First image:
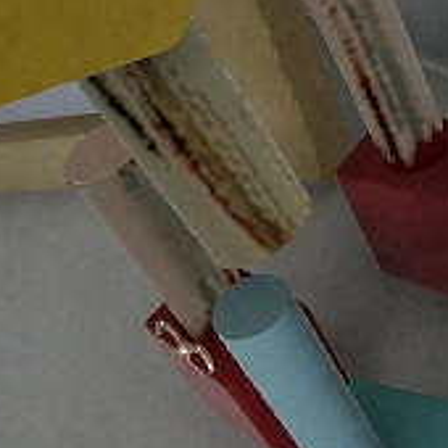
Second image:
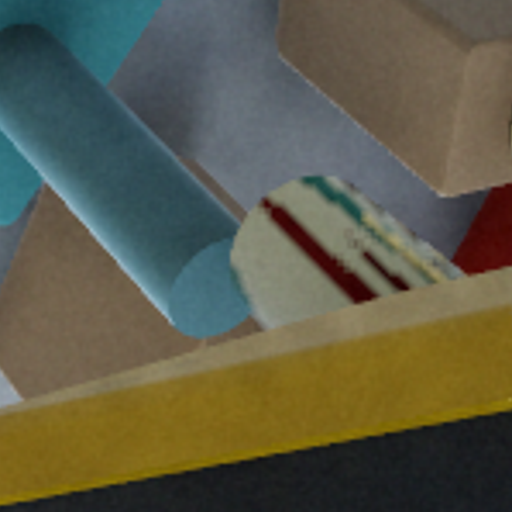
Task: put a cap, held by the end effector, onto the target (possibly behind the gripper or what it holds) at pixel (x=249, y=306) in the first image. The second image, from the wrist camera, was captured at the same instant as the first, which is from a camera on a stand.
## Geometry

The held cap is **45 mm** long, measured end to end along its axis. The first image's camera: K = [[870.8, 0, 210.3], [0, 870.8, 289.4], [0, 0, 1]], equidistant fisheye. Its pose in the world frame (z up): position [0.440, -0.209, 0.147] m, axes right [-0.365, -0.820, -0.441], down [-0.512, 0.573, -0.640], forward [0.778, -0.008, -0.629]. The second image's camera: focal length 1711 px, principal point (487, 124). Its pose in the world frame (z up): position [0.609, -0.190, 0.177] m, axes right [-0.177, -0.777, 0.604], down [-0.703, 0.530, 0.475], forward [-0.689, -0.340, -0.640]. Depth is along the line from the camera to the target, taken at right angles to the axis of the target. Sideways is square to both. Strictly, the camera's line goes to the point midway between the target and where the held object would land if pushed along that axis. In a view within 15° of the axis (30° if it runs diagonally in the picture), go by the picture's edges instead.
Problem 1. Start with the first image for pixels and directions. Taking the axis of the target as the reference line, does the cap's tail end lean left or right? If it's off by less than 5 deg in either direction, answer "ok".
ok
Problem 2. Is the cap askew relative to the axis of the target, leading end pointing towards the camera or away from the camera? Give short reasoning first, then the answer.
If it were straight, the cap would be seen about 53° from end-on
It's seen about 64° from end-on
Its tail end leans 64 - 53 = 11° away from the camera, so its leading end points towards the camera
Answer: towards
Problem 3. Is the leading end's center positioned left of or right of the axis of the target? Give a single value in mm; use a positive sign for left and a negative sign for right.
-5.5
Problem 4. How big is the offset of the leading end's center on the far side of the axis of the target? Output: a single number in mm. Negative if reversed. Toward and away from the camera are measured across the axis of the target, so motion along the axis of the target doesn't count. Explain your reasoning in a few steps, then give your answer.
The first image: leading end at (261, 229), target at (249, 306)
The second image: leading end at (305, 251), target at (221, 288)
Let g be the gap along the axis, d the offset away from the first image's camera, and s the offset to the right in the first image
s ≈ 5.5 mm
In the first image it looks 6.3 mm out along the axis: 0.75 g + 0.66 d - 0.03 s = 6.3
In the second image it looks 2.3 mm out along the axis: 0.74 g - 0.64 d + 0.21 s = 2.3
Solving: g = 5.1 mm, d = 4.1 mm
Answer: +4.1
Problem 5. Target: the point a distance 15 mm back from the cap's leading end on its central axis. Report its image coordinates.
(184, 121)
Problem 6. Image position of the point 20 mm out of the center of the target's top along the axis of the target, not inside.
(162, 173)
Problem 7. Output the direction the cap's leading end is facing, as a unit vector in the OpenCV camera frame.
[0.54, 0.71, 0.46]
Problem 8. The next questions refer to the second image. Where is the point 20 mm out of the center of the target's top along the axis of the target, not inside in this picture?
(363, 440)
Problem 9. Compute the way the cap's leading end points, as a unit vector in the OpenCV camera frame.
[-0.52, -0.34, 0.78]
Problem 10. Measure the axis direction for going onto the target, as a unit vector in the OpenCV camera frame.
[-0.60, -0.48, 0.64]
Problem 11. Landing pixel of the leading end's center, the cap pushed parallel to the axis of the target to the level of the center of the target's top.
(270, 217)
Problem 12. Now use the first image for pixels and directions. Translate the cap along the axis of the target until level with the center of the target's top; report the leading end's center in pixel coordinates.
(279, 260)
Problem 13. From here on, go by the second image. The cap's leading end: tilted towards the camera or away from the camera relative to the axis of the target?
away
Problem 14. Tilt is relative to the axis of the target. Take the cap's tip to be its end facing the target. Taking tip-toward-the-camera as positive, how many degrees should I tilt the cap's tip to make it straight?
12 degrees
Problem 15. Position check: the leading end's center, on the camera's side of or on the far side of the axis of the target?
camera's side
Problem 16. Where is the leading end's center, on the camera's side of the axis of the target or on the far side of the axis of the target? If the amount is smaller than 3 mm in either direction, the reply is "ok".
ok
